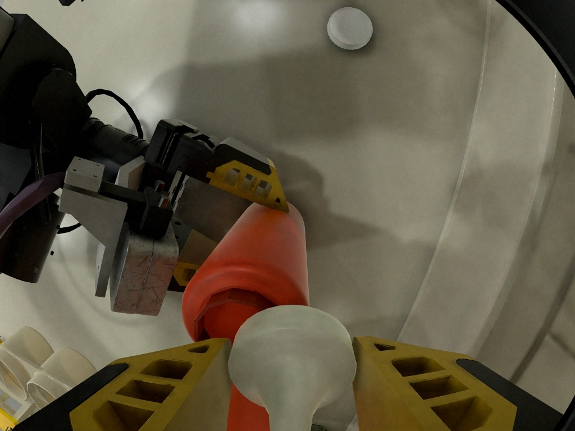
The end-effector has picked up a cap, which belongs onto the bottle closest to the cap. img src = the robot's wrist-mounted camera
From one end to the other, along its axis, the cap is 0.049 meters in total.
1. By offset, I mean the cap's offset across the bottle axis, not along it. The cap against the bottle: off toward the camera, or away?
toward the camera

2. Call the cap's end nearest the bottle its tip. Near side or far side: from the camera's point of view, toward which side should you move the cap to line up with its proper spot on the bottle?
Far side
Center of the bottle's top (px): (237, 339)
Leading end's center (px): (292, 351)
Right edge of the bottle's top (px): (283, 347)
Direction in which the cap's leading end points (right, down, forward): [0.03, -0.26, 0.97]
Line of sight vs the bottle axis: 39 degrees
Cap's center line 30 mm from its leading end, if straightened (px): (290, 419)
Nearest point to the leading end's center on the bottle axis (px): (233, 351)
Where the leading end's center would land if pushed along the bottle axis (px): (293, 338)
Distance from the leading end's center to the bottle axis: 20 mm
